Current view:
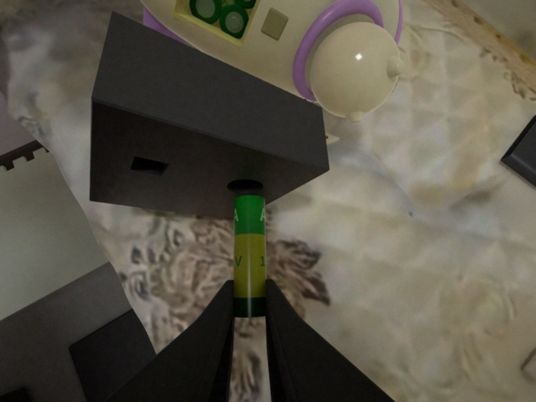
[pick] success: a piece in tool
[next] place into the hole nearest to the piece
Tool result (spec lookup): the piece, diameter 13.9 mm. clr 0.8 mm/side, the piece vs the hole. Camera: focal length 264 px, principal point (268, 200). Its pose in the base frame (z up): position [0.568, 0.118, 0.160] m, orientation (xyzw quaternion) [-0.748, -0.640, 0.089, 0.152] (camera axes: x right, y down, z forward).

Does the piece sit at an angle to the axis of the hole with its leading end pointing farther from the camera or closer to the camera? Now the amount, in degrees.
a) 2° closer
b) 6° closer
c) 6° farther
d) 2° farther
a

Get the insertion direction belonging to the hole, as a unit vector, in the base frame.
[-0.99, 0.13, 0.00]

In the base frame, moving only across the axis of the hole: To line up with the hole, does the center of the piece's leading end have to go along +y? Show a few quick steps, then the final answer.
Move right ≈ -2.0 mm, along [0.13, 0.99, -0.01]
Move farther from the camera ≈ -8.1 mm, along [0.00, -0.01, -1.00]
y: -2.0 × 0.99 + -8.1 × -0.01 = -1.9 mm
So: no

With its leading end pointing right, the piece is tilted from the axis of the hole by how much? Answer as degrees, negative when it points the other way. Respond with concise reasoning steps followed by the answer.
Leading end at (249, 197)
50 mm back along its center line: (249, 314)
If it were straight, that would be at (250, 315)
The difference has a component of 0.7 px left
At about 2.52 px/mm, that's 0.7 / 2.52 = 0.3 mm
Its tail end leans asin(0.3 / 50) = 0° that way
So: 0

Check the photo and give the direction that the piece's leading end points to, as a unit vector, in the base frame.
[-0.99, 0.14, 0.03]

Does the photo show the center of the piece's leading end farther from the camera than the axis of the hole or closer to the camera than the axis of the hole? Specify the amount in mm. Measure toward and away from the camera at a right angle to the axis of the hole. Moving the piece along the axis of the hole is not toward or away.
8.1 mm farther
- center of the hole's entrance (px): (245, 186)
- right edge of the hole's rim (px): (263, 186)
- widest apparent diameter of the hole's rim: 36 px
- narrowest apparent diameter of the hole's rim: 14 px
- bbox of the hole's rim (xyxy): [226, 179, 263, 193]
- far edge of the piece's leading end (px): (249, 201)
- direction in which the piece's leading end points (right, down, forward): [-0.02, -0.95, 0.31]
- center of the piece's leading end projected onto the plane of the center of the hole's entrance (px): (249, 193)
